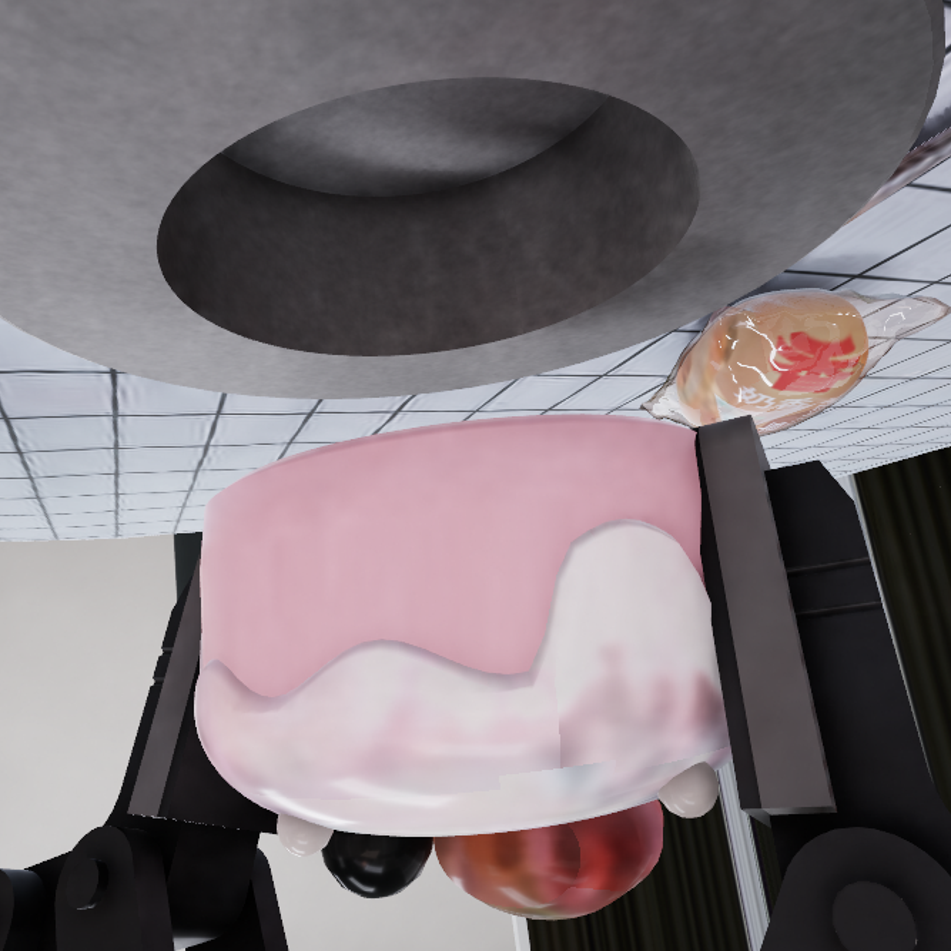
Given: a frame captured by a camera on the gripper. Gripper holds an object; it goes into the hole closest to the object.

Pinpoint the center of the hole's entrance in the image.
[432, 260]
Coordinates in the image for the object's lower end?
[462, 480]
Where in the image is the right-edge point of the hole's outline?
[691, 224]
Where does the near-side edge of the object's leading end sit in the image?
[453, 413]
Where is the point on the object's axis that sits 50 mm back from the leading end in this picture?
[512, 905]
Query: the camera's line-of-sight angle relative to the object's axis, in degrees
79°
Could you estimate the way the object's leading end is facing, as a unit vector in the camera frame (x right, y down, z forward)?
[-0.11, -0.97, 0.22]
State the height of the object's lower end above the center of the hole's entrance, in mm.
29.3 mm
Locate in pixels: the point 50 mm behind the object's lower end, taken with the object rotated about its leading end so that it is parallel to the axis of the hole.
[519, 903]
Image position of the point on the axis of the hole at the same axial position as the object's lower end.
[461, 475]
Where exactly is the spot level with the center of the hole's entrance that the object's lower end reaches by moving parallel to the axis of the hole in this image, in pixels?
[434, 272]
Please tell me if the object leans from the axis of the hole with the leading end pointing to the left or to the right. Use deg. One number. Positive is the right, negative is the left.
1
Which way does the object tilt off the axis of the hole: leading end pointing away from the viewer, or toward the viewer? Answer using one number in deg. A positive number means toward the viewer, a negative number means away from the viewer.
0
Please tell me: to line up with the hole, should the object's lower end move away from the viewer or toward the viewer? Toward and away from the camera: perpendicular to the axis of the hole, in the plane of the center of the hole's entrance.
Toward
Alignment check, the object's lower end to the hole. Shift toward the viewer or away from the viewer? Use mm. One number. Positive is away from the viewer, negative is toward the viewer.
-3.4
